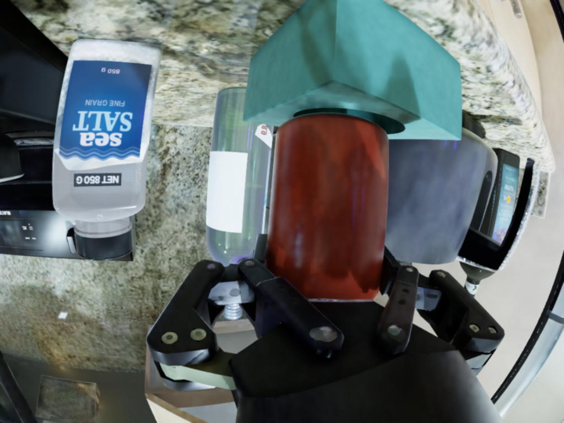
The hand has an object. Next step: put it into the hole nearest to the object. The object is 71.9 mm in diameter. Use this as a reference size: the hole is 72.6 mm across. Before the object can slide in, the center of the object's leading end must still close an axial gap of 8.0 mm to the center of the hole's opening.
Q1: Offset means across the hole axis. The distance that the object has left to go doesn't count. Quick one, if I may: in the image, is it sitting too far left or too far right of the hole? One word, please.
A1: left
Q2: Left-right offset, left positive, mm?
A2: 10.3 mm
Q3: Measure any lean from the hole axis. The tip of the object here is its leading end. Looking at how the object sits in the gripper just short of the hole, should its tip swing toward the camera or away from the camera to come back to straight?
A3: Its tip should swing 11° toward the camera.
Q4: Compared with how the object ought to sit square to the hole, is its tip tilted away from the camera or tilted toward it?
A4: Away from the camera
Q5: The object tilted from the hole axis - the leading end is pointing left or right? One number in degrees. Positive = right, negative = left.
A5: -4
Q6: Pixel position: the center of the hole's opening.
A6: [349, 123]
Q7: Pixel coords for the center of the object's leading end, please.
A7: [332, 133]
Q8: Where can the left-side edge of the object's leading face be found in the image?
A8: [280, 131]
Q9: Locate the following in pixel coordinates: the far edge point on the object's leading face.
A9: [332, 148]
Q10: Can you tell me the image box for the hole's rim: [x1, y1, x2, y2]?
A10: [293, 107, 405, 134]
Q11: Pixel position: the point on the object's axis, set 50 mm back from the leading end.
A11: [328, 210]
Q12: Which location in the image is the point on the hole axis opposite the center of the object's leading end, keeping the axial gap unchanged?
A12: [348, 135]
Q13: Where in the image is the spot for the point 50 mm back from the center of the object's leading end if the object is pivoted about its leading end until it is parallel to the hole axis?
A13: [324, 209]
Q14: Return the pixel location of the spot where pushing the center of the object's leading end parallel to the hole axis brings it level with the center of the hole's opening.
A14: [333, 121]
